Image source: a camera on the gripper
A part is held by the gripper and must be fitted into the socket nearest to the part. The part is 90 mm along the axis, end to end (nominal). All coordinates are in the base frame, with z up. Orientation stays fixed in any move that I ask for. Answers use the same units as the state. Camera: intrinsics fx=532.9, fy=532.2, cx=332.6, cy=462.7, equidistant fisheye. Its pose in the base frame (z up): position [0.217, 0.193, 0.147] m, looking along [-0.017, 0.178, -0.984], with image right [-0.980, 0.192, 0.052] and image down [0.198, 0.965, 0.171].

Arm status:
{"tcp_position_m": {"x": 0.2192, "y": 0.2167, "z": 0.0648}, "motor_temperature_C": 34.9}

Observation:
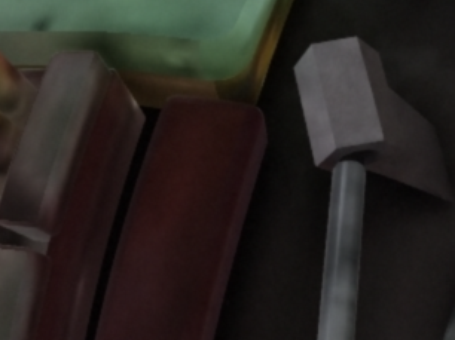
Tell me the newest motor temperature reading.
34.9 C
